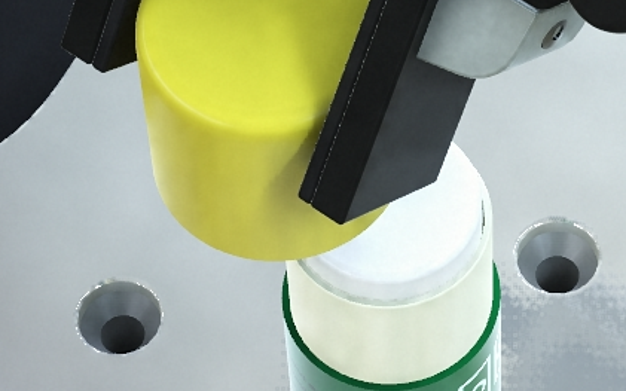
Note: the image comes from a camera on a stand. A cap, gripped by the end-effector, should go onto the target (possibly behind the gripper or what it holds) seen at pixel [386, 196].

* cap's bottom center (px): [279, 153]
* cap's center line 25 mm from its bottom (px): [267, 40]
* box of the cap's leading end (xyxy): [152, 48, 406, 262]
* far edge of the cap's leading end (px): [272, 48]
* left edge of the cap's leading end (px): [152, 162]
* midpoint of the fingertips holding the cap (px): [241, 133]
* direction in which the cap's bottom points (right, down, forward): [-0.01, 0.55, 0.83]
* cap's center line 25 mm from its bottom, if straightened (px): [268, 42]
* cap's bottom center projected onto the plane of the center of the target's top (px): [287, 233]

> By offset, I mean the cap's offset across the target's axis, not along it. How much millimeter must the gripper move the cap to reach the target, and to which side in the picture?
13 mm to the right

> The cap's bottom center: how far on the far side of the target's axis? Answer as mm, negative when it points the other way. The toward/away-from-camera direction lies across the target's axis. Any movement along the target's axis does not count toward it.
-4
